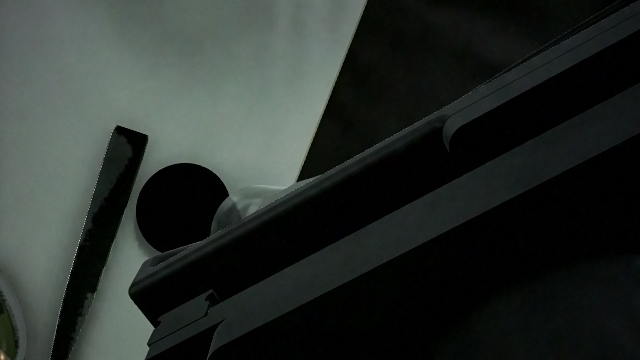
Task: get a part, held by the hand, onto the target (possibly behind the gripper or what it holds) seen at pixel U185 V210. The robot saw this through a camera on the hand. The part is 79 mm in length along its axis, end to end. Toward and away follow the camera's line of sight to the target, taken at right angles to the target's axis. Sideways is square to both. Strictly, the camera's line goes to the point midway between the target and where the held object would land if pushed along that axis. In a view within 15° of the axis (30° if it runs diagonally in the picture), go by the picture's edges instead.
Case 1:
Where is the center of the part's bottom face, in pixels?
[257, 233]
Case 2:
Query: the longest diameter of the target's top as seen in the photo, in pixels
97 px
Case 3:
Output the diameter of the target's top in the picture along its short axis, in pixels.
92 px
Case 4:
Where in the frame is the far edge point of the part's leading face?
[295, 254]
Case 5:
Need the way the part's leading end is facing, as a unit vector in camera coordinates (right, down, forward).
[-0.48, -0.03, 0.88]
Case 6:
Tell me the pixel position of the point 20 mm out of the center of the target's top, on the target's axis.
[199, 218]
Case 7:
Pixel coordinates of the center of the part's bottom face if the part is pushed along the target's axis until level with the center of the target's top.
[238, 224]
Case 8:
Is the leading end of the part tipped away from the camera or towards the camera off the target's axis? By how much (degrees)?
Towards, 2°
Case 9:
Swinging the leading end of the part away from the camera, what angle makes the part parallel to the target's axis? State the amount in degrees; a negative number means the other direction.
+2
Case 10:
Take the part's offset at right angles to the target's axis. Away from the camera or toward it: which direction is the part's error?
Away from the camera.
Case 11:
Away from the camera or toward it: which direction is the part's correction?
Toward the camera.
